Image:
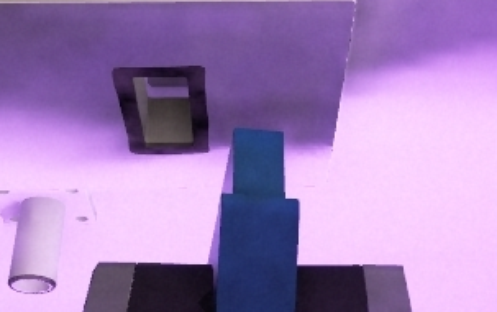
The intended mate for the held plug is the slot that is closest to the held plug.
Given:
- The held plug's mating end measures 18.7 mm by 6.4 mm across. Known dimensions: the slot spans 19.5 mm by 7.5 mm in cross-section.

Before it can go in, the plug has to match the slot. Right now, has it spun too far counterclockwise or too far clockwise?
clockwise

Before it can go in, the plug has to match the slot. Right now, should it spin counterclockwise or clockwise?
counterclockwise

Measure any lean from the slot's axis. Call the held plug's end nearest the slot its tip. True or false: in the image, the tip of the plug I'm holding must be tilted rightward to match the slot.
False

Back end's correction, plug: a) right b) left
a

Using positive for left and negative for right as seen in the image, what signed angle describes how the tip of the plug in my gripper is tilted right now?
-2°

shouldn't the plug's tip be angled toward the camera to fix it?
yes

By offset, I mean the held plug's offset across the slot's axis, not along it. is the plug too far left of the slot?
no

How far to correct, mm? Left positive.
12 mm
